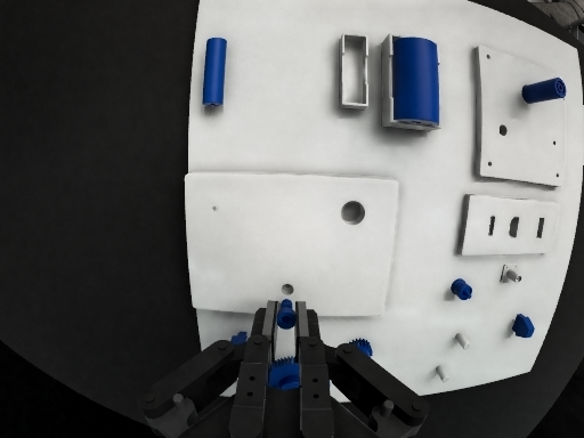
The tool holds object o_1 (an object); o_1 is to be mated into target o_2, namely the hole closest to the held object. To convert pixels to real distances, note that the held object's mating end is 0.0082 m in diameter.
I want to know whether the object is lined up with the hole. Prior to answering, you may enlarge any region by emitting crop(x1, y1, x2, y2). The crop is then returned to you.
crop(210, 260, 330, 380)
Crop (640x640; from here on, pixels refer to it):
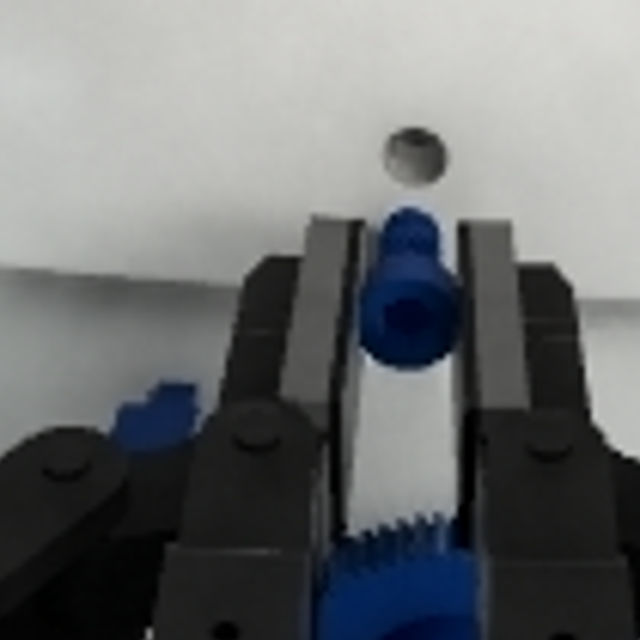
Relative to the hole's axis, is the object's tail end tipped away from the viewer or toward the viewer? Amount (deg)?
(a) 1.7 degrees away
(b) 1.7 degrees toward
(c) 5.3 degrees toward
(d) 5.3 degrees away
c
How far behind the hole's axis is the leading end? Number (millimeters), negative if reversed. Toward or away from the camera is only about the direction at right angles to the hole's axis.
8.7
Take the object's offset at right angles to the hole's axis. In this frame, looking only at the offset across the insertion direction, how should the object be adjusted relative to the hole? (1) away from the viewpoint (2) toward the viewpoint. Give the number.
2
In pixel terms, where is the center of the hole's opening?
(414, 158)
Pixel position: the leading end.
(410, 235)
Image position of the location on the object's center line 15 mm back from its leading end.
(409, 280)
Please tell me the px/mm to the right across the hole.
7.3
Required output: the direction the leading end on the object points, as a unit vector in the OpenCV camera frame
[-0.01, -0.11, 0.99]
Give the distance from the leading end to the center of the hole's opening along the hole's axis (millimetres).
6.1 mm
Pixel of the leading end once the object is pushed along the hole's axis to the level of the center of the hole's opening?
(412, 214)
